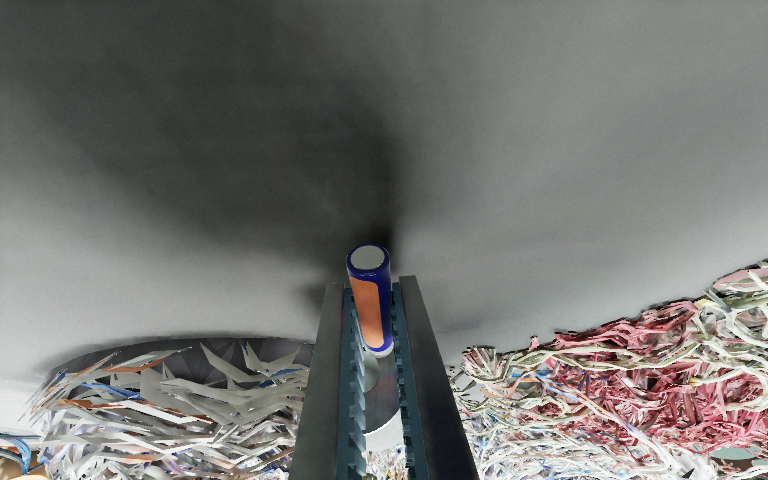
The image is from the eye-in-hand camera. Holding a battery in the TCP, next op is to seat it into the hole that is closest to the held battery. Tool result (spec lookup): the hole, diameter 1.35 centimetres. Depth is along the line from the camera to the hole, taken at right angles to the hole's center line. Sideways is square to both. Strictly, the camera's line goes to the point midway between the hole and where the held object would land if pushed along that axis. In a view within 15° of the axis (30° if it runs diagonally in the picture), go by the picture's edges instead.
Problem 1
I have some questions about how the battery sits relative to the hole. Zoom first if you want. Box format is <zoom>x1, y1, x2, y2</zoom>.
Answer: <zoom>320, 270, 460, 410</zoom>
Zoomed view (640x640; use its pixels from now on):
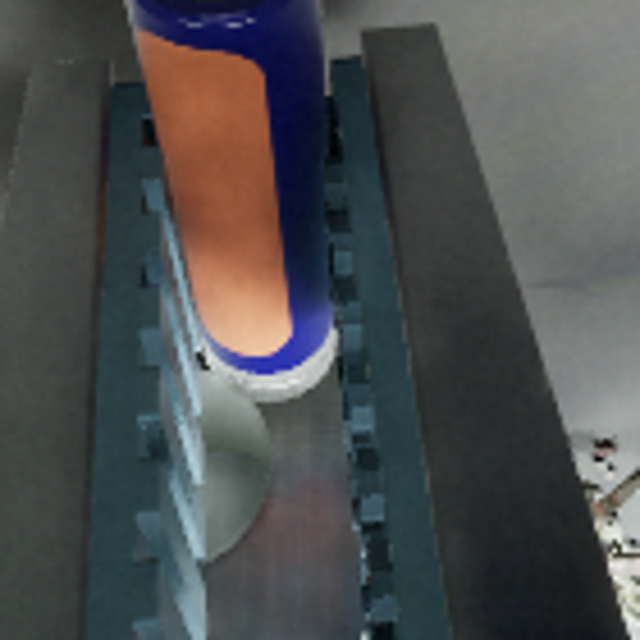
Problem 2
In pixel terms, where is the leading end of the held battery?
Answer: [271, 342]
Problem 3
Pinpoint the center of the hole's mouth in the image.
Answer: [179, 464]
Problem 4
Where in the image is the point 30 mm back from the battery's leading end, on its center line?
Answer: [240, 109]
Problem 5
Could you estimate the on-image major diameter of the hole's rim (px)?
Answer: 204 px
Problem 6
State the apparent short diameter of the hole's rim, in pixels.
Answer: 177 px
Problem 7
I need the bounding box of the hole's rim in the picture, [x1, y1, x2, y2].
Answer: [88, 369, 271, 570]
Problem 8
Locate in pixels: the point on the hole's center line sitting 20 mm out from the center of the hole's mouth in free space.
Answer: [114, 355]
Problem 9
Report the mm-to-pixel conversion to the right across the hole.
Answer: 14.4
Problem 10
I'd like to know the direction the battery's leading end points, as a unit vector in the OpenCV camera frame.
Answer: [0.05, 0.74, 0.67]
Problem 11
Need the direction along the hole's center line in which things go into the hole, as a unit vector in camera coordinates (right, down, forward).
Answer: [0.13, 0.70, 0.70]
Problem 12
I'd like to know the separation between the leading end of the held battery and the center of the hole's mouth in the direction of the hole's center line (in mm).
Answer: 1.0 mm
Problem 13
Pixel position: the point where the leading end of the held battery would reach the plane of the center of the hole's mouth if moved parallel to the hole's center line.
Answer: [273, 347]
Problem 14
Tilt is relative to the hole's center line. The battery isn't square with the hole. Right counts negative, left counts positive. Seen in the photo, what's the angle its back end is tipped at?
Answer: -5°
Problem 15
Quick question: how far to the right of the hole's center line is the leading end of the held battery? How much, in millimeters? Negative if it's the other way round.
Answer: 9.8
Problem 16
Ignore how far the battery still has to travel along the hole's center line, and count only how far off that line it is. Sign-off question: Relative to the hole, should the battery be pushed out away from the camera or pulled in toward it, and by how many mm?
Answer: In toward the camera, 4.1 mm
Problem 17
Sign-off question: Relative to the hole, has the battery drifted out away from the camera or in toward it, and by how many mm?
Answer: Out away from the camera, 4.1 mm
